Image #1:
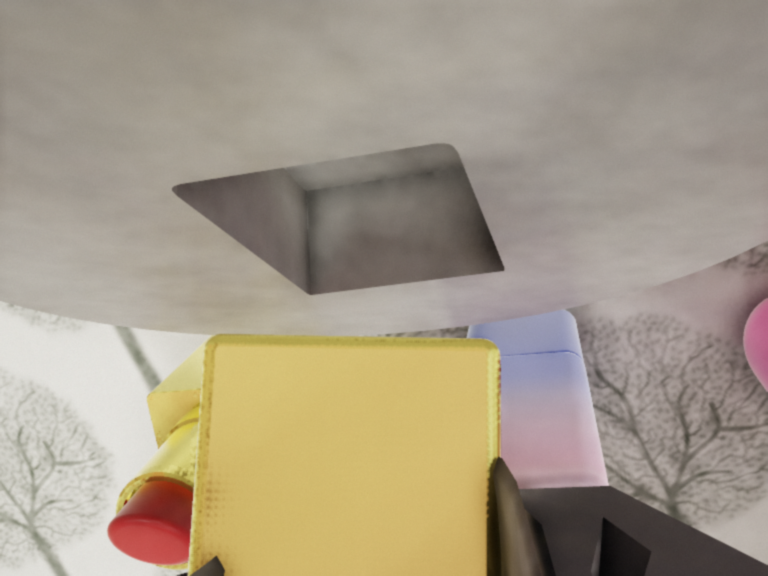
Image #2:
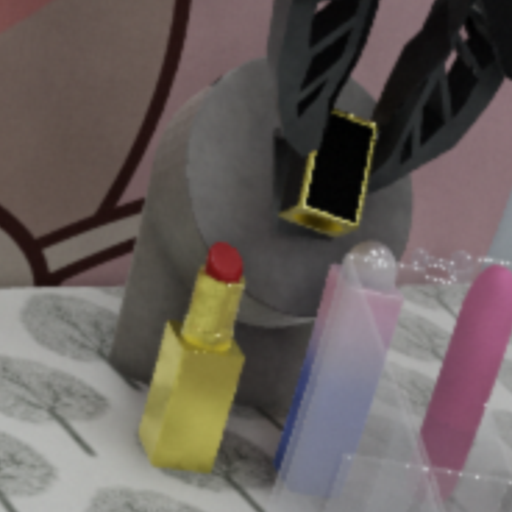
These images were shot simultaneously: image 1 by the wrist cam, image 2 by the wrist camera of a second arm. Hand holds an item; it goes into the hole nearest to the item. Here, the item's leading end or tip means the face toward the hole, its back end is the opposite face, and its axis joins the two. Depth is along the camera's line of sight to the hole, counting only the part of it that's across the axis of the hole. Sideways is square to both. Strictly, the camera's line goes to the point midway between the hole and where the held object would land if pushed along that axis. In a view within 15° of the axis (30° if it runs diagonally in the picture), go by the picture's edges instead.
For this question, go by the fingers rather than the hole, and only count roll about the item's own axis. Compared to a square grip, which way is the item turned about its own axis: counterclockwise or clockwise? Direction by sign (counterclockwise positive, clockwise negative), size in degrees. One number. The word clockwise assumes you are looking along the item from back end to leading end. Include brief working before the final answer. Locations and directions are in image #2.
Across its leading end, its midline runs from (306,227) to (327,126)
Square in the fingers, that would run from (304,226) to (328,127)
So it's rolled about 2° counterclockwise
=> 2

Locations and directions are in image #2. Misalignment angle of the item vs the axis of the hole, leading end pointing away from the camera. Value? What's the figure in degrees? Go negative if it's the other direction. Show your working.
Leading end at (317,176)
20 mm back along its center line: (338,165)
If it were straight, that would be at (344,164)
The difference has a component of 5.1 px closer to the camera
At about 2.67 px/mm, that's 5.1 / 2.67 = 1.9 mm
Its back end leans asin(1.9 / 20) = 5° that way, so its leading end points farther from the camera
=> 5

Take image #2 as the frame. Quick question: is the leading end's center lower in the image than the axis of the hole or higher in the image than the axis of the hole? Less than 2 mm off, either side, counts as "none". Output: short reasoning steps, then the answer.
Leading end at (317,176), hole at (303,183)
Gap along the axis ≈ 12.1 mm
Pushed straight in, it lands at (301,183)
Its miss has a component of 1.4 px up in the image
Scale that way ≈ 3.11 px/mm
Offset = 1.4 / 3.11 = 0.5 mm
=> none

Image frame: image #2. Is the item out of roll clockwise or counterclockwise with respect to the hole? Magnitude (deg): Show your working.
Across its leading end, its midline runs from (306,227) to (327,126)
Matched to the hole, that would run from (316,229) to (317,123)
So it's rolled about 12° clockwise
=> 12° clockwise

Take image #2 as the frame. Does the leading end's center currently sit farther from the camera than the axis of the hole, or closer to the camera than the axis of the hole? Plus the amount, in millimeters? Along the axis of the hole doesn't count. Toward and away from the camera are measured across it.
0.6 mm closer
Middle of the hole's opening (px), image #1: (364,236)
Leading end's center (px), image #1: (363,364)
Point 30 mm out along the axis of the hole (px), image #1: (384,573)
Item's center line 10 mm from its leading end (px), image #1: (360,479)
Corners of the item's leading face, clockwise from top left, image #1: (201,328), (501,334), (470,388), (275,384)
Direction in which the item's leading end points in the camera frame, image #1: [0.02, -0.97, 0.22]
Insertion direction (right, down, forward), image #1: [-0.06, -0.96, 0.27]
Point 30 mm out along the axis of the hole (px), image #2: (343,166)
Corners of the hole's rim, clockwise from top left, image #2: (273,126), (332,135), (332,241), (273,232)
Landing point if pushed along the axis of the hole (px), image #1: (356,236)
